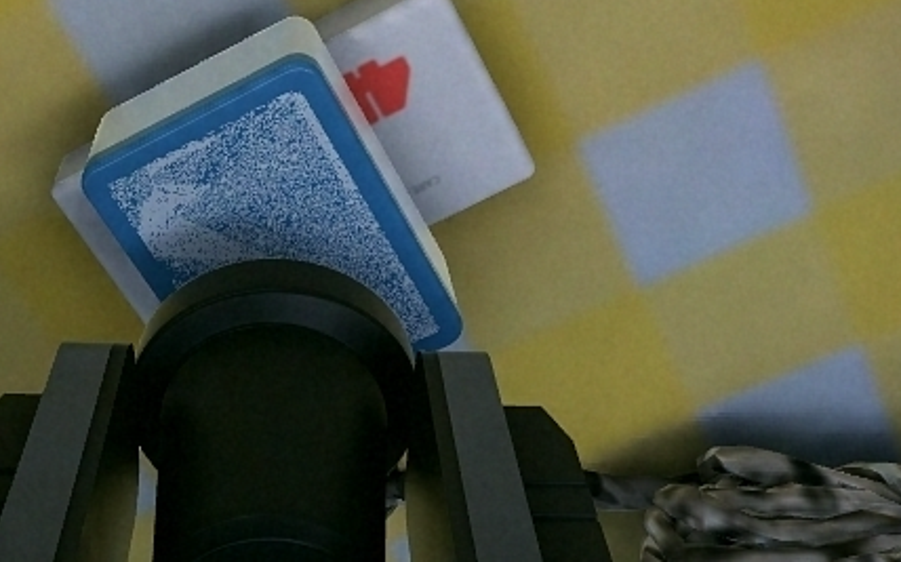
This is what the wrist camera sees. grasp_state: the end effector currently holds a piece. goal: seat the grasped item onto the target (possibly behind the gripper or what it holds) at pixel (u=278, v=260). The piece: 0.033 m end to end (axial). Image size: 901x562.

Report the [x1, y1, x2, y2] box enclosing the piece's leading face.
[134, 253, 413, 477]
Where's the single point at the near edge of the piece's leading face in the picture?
(273, 252)
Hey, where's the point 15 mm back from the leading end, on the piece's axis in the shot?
(271, 466)
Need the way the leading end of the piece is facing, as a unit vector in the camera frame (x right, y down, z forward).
[-0.01, -0.45, 0.89]
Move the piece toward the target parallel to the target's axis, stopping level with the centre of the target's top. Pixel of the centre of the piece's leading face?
(274, 306)
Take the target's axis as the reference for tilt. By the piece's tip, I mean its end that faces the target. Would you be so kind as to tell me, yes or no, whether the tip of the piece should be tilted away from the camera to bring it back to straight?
Yes
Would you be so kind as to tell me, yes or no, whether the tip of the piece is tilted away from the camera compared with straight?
No
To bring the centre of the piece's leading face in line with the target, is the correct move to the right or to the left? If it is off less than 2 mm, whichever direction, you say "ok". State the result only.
ok
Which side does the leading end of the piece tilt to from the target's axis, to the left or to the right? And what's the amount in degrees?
1° right
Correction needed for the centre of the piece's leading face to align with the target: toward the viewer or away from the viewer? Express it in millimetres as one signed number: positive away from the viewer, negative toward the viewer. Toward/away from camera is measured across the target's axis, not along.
-6.4
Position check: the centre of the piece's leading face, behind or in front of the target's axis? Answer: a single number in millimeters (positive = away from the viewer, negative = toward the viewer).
6.4
